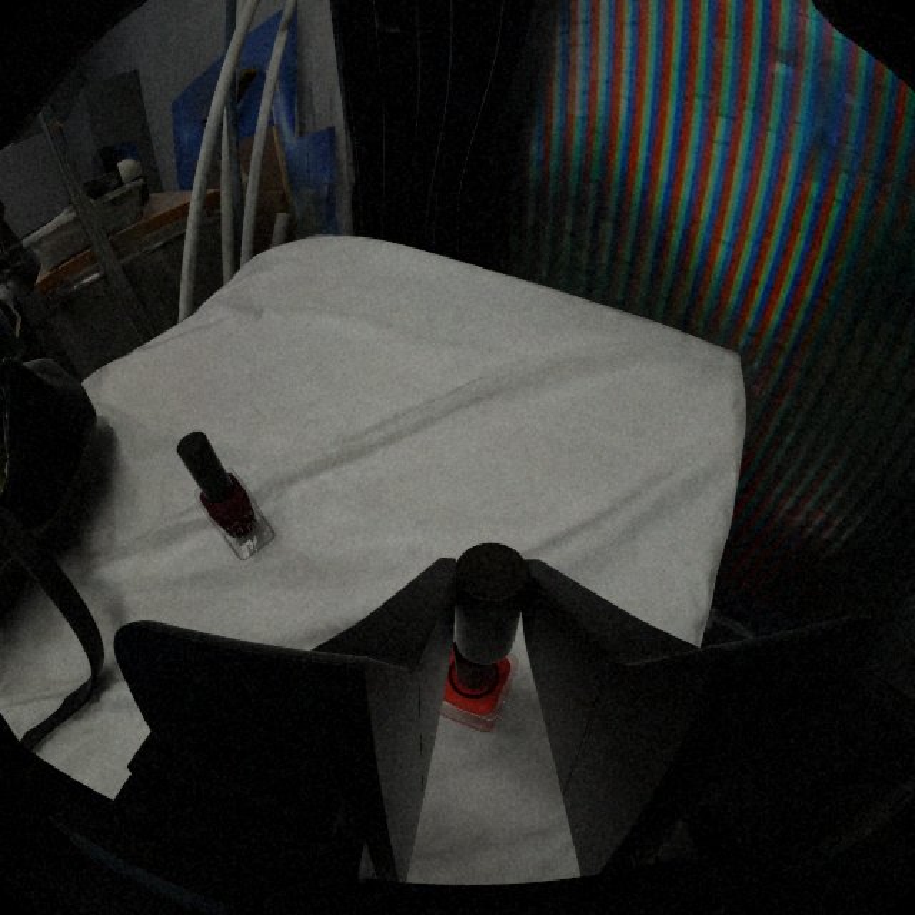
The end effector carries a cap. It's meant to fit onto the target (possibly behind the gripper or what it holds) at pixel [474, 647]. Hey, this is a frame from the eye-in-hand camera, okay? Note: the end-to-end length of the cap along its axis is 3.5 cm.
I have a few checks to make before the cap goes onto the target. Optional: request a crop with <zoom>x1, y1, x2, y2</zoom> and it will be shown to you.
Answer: <zoom>410, 530, 560, 680</zoom>
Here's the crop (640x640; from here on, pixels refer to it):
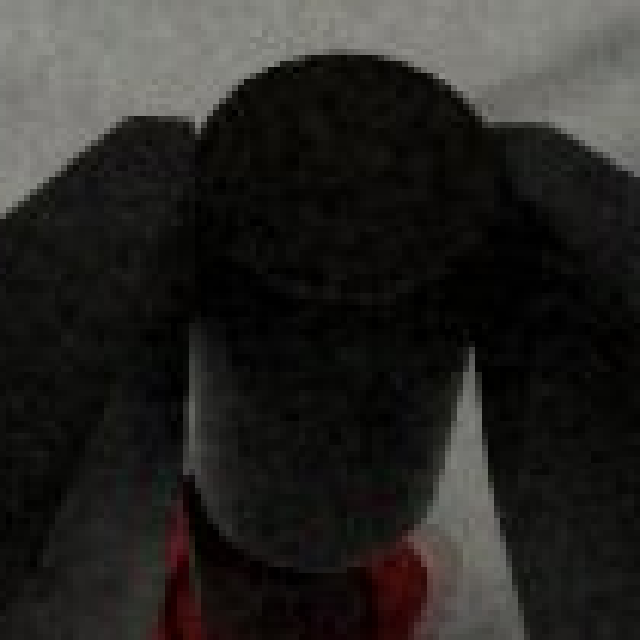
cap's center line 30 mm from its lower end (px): [343, 217]
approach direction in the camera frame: [0.03, 0.69, 0.72]
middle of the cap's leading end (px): [317, 460]
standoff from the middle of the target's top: 3.6 mm
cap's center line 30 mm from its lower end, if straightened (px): [331, 276]
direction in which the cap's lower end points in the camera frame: [0.00, 0.77, 0.63]
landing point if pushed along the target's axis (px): [316, 477]
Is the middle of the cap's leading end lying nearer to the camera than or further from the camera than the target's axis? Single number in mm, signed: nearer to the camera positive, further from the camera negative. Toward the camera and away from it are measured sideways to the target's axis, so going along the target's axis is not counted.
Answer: -1.9
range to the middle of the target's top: 13.1 cm
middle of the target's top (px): [272, 501]
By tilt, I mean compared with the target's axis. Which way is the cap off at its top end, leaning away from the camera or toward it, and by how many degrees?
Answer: Away from the camera, 7°
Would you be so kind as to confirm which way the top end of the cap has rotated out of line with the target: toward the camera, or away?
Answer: Away
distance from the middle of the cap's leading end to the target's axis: 3.5 mm
